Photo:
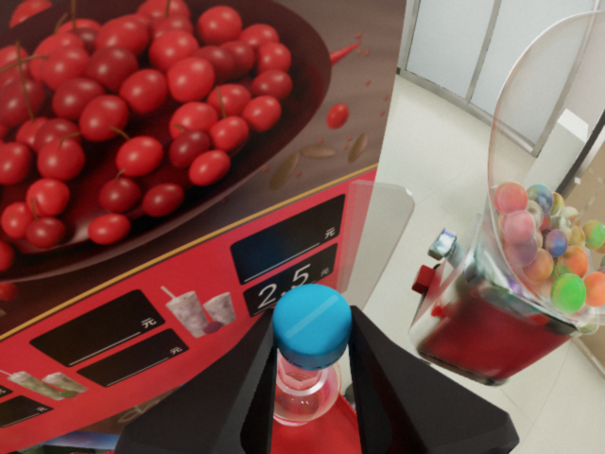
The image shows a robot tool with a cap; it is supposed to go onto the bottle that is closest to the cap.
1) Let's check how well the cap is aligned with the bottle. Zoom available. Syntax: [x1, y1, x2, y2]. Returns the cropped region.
[270, 290, 400, 420]
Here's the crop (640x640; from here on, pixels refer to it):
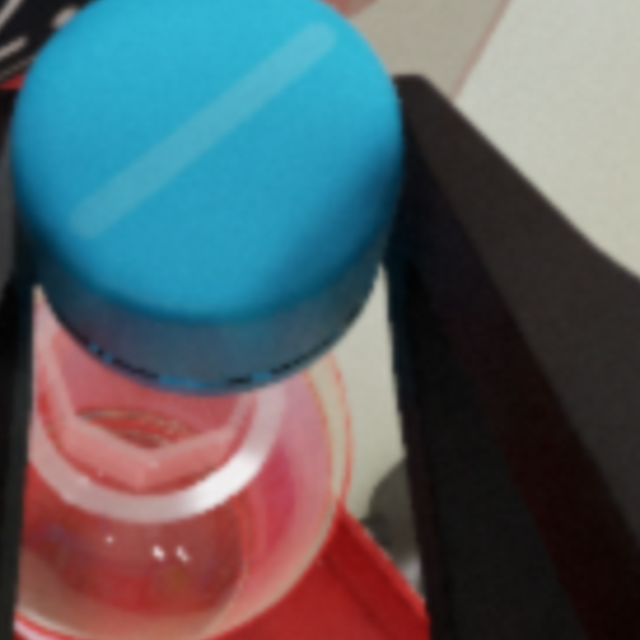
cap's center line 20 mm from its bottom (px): [207, 130]
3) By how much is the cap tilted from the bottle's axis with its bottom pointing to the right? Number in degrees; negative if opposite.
5
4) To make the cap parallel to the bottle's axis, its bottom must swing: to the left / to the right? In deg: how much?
left, 5°
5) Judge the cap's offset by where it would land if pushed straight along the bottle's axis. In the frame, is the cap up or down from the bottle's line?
It's up from the line in the frame.
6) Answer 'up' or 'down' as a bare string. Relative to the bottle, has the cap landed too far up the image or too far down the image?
up
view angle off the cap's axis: 21°
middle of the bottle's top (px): [155, 351]
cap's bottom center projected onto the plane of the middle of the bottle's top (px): [181, 325]
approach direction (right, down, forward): [-0.05, 0.65, 0.76]
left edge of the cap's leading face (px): [30, 229]
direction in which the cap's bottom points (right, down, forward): [0.03, 0.68, 0.74]
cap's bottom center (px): [206, 228]
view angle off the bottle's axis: 14°
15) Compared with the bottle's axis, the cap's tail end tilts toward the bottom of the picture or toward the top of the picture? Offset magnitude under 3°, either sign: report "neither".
neither
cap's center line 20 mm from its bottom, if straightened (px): [229, 139]
